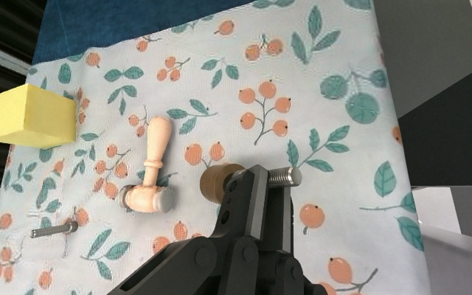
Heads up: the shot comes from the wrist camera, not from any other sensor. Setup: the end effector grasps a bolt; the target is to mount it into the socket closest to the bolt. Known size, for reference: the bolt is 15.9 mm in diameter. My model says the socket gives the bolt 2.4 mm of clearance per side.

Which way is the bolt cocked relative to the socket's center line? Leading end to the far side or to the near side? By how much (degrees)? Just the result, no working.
near side, 2 degrees

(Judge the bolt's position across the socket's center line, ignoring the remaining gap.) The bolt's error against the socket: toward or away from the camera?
Toward

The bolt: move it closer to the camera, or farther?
Farther

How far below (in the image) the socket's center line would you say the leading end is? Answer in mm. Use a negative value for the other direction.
-3.1

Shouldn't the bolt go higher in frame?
No

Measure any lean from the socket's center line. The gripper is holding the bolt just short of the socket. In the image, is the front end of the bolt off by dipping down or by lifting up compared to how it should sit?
down

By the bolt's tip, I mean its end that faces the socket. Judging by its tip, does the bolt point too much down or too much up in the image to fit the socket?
down

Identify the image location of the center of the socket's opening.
(234, 185)

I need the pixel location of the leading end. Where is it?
(240, 182)

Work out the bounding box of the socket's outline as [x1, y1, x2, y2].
[222, 172, 245, 198]

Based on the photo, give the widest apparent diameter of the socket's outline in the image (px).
26 px

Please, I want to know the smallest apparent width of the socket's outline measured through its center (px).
22 px

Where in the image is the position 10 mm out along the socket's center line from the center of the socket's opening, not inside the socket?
(240, 186)

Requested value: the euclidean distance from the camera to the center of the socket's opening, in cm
15.9 cm

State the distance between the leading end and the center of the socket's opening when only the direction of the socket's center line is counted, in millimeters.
23.9 mm

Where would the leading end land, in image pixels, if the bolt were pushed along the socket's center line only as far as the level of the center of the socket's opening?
(224, 180)

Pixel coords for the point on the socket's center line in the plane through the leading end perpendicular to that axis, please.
(250, 187)
